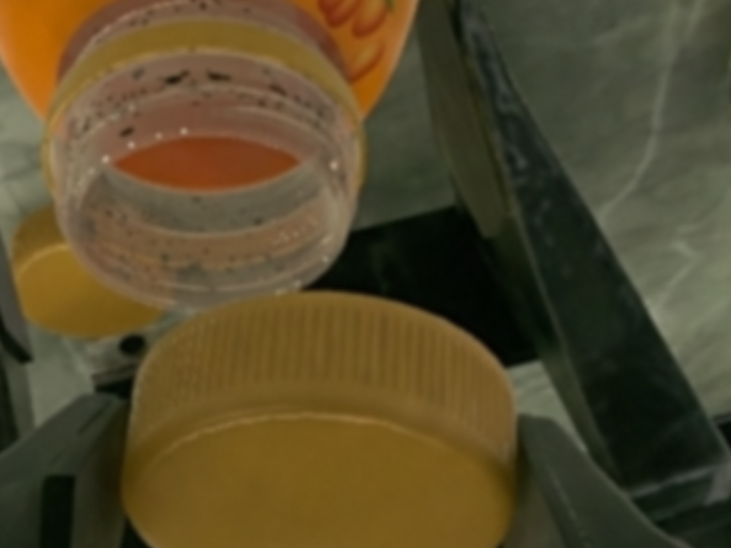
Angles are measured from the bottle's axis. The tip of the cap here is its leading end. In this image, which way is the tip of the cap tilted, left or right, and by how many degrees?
Right, 8 degrees

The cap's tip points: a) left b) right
b

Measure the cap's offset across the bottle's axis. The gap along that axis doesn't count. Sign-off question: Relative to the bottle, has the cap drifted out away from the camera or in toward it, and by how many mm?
In toward the camera, 4.9 mm

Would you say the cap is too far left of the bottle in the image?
No

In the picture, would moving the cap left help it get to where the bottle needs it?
Yes

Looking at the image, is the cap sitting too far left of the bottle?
No
